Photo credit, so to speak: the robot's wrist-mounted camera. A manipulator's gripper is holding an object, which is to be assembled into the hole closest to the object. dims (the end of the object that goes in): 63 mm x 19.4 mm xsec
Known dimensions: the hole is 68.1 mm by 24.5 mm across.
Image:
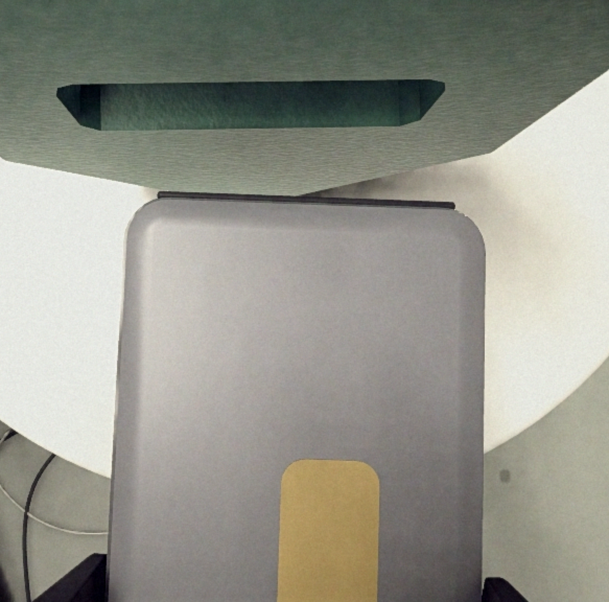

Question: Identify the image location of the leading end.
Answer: [303, 204]
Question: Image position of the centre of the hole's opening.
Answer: [251, 107]
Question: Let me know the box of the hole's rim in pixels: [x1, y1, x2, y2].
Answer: [46, 78, 455, 131]
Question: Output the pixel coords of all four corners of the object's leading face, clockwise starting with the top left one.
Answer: [151, 188], [462, 200], [436, 218], [164, 208]
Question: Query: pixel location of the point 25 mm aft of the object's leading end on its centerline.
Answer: [299, 340]
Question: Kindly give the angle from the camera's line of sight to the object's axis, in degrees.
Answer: 76.9
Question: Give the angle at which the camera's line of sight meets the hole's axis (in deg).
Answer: 70.3
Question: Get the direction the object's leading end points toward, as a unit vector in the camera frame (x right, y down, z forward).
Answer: [0.04, -1.00, 0.07]
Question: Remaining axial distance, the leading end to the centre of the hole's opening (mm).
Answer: 19 mm
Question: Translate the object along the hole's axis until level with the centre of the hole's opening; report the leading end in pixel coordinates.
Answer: [301, 105]
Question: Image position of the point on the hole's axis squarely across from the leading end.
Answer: [253, 206]
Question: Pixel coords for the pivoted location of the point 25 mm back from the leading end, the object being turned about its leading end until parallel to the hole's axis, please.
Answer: [307, 340]
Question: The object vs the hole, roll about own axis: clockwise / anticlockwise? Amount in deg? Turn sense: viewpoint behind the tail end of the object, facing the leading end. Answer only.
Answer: 0.7° anticlockwise
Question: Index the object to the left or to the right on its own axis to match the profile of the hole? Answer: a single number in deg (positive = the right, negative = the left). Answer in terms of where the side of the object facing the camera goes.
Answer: 0.7
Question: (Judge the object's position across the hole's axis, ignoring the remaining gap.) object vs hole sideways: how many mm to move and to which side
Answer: 9 mm, left
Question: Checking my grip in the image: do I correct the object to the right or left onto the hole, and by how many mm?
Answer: Left, 9 mm
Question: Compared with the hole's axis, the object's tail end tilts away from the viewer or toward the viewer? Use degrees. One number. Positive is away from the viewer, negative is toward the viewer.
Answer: -1.9
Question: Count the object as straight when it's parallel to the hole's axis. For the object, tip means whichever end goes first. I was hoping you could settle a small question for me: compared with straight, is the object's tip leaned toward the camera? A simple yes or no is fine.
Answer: No
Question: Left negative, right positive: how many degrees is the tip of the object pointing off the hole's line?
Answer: 3.3°
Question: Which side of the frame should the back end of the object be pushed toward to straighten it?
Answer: Right
